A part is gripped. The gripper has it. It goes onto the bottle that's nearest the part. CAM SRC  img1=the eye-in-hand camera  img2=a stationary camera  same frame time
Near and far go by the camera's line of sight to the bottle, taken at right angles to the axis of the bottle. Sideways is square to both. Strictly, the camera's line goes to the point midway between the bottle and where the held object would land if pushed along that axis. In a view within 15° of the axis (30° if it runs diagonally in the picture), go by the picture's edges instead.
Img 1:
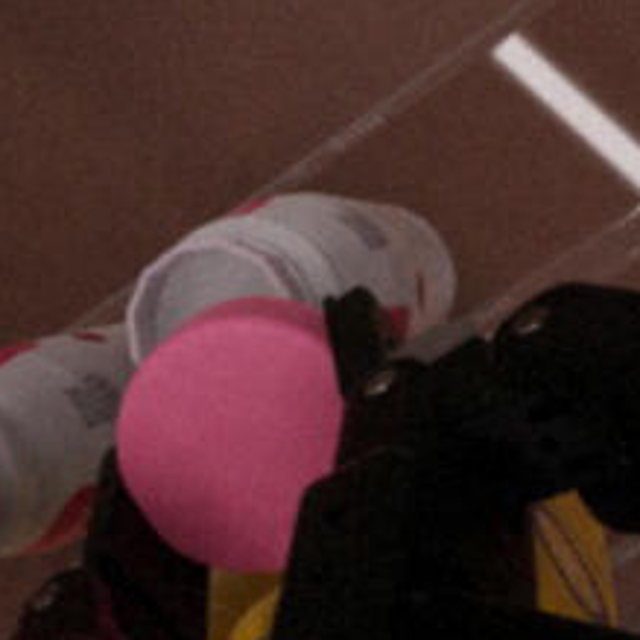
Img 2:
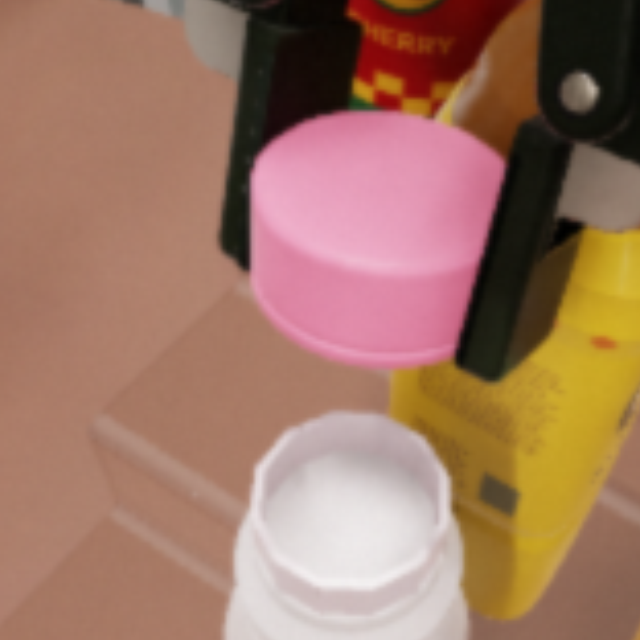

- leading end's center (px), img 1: (262, 416)
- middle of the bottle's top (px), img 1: (209, 328)
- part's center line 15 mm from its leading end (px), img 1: (249, 441)
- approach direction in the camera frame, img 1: [0.23, -0.09, 0.97]
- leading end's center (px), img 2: (381, 281)
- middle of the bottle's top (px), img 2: (352, 495)
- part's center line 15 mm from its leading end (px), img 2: (388, 203)
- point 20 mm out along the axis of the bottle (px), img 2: (353, 434)
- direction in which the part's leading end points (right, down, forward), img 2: [-0.14, 0.69, 0.71]
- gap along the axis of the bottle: 30.6 mm
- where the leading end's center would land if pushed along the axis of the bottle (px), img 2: (375, 389)
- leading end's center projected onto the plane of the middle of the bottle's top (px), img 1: (305, 390)
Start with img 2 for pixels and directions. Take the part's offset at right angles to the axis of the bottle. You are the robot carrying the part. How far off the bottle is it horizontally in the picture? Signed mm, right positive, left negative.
+3.2 mm
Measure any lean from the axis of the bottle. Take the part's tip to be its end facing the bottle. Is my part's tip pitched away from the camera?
No.
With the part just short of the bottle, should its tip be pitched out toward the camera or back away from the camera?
Back away from the camera
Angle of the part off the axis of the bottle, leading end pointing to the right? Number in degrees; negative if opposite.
-1
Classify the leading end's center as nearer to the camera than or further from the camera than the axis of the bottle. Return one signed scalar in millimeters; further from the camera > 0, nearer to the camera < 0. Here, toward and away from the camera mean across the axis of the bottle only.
+21.6
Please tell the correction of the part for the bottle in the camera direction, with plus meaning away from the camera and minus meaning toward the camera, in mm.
-21.6 mm
